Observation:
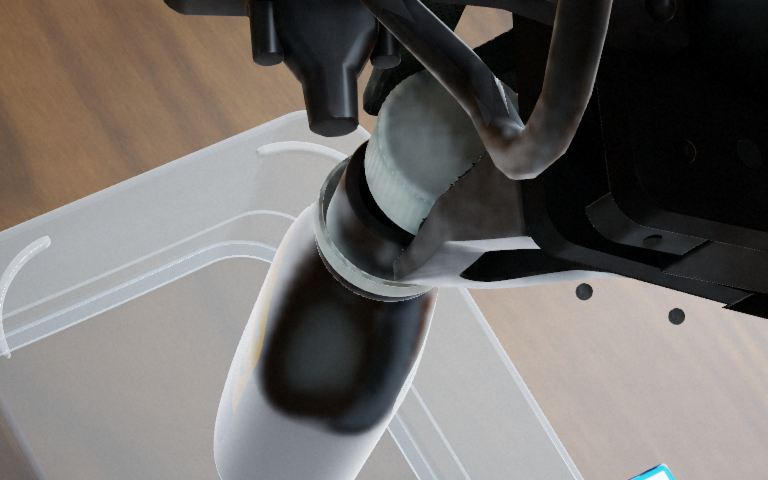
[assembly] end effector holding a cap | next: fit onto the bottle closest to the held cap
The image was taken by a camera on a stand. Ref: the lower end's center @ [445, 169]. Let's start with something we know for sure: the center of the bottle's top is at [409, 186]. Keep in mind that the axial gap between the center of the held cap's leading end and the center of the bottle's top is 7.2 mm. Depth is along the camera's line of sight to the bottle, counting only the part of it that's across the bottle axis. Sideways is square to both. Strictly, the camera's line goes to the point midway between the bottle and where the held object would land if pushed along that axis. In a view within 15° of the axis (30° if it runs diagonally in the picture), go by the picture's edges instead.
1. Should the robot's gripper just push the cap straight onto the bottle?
Not yet. Swing the cap's rear end 3.7° right and 2.9° away from the camera, pivoting on its lower end. Shift the cap 4.6 mm left and 2.6 mm toward the camera. Then guide it straight on.
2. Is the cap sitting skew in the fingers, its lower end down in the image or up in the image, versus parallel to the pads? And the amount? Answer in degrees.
down, 0.5°
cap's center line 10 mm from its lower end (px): [454, 144]
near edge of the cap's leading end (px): [412, 234]
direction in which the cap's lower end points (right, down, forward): [-0.14, 0.43, 0.89]
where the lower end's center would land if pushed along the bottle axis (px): [436, 187]
